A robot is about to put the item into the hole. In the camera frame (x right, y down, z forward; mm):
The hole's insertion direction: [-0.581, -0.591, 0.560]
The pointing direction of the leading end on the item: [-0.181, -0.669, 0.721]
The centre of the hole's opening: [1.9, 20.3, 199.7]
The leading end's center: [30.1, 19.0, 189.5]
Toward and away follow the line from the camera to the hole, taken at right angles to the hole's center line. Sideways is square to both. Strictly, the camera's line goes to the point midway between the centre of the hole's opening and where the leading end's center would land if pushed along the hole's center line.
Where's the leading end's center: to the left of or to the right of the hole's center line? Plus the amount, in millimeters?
21.0 mm right
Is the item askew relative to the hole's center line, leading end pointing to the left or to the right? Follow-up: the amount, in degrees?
20° right
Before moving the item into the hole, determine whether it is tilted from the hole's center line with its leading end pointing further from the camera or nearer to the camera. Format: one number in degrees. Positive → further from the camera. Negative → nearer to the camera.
16
